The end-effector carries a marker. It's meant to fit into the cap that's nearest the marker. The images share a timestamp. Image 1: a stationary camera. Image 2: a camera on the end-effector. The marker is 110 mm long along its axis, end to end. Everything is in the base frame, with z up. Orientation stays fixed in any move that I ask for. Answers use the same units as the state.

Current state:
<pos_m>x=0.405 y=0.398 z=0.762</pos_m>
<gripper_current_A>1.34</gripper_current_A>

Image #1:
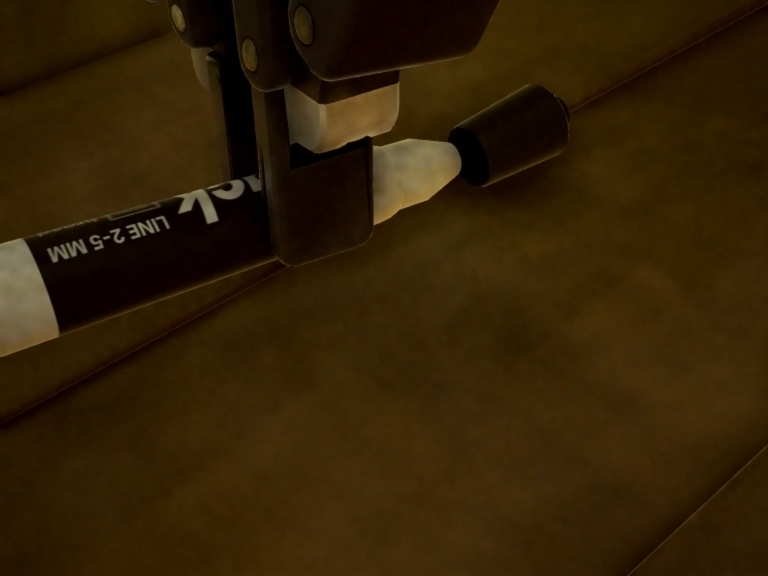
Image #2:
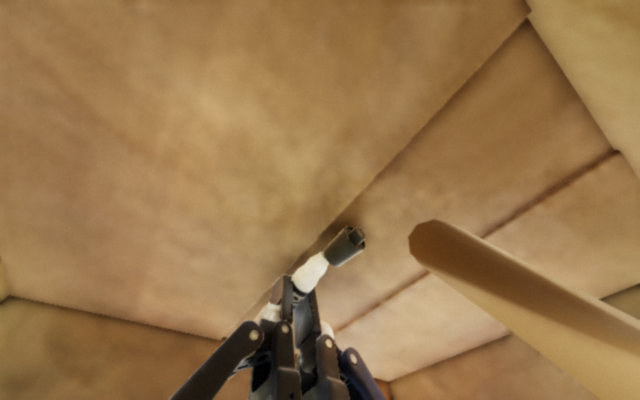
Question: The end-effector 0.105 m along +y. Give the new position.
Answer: x=0.405 y=0.503 z=0.762
